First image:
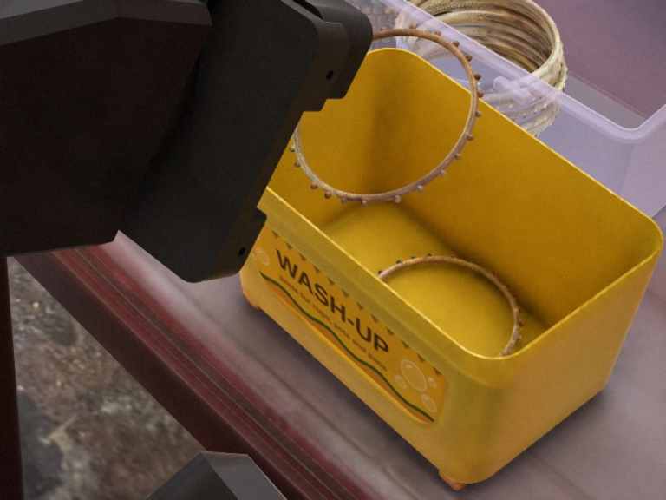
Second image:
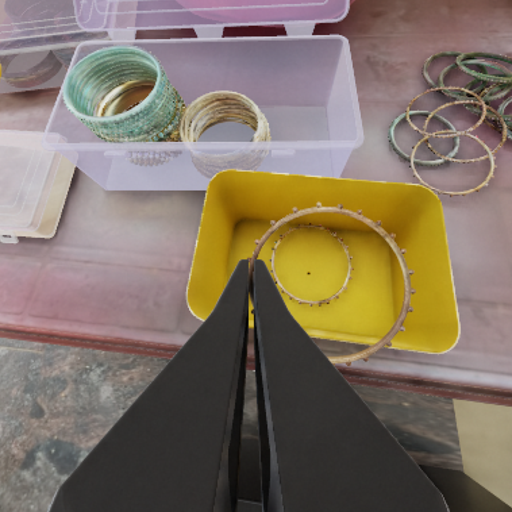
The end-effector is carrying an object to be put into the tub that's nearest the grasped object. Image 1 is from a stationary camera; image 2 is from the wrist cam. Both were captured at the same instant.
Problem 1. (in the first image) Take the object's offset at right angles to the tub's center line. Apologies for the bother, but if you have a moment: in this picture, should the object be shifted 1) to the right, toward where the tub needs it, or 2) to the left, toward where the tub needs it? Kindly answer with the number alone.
1

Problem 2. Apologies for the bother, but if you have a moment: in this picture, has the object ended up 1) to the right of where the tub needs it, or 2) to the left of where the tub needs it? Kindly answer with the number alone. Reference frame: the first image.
2

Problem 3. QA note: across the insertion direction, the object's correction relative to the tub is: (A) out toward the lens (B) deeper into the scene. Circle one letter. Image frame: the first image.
B

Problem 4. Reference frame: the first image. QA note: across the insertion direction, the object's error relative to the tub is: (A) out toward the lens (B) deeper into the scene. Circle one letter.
A

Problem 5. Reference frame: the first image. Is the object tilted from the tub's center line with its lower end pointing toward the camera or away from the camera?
away

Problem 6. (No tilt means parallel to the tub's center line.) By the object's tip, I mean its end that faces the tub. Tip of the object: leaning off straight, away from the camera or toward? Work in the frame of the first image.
Away

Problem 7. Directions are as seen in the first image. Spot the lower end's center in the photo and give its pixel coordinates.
[385, 115]

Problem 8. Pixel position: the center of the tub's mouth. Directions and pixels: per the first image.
[436, 188]

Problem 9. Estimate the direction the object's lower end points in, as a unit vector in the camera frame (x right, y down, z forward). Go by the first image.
[0.37, 0.41, 0.83]

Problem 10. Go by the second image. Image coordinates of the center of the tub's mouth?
[317, 247]

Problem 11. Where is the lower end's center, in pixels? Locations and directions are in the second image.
[325, 284]

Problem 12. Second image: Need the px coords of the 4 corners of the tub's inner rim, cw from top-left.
[213, 170], [437, 187], [460, 355], [182, 315]

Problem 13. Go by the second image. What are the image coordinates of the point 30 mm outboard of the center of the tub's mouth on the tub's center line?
[324, 228]

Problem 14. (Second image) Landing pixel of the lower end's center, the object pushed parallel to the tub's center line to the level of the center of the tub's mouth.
[313, 298]

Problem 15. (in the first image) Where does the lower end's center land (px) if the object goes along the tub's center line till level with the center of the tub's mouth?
[377, 224]

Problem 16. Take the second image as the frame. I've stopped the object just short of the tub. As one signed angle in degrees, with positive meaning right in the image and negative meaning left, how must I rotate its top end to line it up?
7°

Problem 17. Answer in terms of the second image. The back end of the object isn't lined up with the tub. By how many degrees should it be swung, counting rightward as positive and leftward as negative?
+7°
